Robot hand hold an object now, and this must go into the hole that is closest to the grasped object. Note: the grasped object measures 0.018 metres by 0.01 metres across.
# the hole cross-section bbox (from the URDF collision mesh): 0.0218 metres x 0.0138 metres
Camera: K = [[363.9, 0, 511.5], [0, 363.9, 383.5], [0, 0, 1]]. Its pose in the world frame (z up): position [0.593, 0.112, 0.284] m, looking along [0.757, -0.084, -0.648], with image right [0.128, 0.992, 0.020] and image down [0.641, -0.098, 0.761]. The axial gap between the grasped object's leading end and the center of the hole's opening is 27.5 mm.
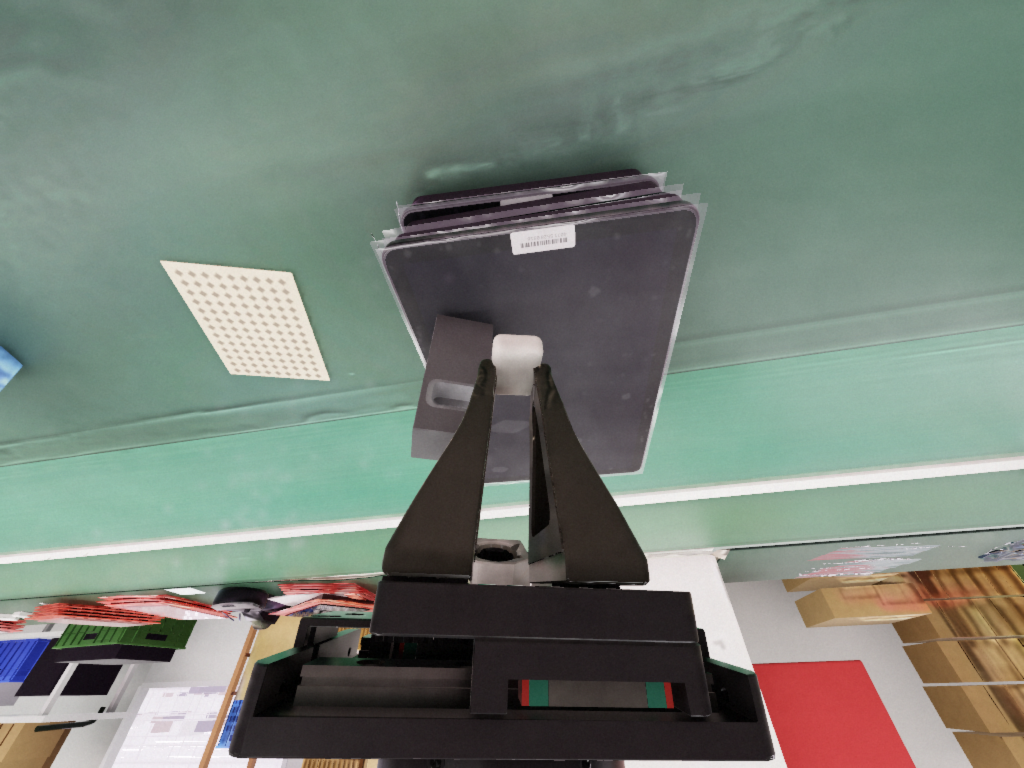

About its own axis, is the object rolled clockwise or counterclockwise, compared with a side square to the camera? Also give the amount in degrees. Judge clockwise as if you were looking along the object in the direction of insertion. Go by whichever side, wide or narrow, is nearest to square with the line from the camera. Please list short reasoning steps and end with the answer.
Across its leading end, its midline runs from [490, 387] to [532, 389]
Square to the camera, that would run from [491, 385] to [532, 391]
So it's rolled about 8° counterclockwise
Answer: Counterclockwise, 8°
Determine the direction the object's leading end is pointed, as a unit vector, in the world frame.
[0.97, -0.22, 0.01]
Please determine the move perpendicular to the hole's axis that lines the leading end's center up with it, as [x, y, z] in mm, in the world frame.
[-7.4, -19.4, -14.4]
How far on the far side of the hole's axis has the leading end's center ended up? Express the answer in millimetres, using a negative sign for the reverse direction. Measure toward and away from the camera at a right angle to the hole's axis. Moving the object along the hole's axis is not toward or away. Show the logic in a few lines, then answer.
Leading end at [511, 388], hole at [455, 395]
Gap along the axis ≈ 27.5 mm
Pushed straight in, it lands at [497, 425]
Its miss has a component of 18.1 px to the near side
Scale that way ≈ 1.71 px/mm
Offset = 18.1 / 1.71 = 10.6 mm
Answer: -10.6
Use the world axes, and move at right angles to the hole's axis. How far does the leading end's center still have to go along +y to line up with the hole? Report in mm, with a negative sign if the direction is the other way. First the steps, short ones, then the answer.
Move right ≈ -23.0 mm, along [0.35, 0.92, 0.17]
Move to the far side ≈ 10.6 mm, along [0.06, 0.16, -0.98]
y: -23.0 × 0.92 + 10.6 × 0.16 = -19.5 mm
Answer: -19.5
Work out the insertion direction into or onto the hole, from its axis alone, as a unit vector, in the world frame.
[0.93, -0.36, 0.00]
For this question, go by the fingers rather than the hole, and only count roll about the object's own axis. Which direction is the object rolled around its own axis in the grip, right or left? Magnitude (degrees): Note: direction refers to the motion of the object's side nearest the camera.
Right, 3°
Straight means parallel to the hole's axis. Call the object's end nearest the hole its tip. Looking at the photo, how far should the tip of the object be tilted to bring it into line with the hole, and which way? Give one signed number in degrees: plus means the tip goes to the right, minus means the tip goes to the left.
-8°
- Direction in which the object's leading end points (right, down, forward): [-0.10, 0.66, 0.75]
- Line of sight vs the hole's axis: 38°
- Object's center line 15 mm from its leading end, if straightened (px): [521, 363]
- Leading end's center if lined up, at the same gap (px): [463, 355]
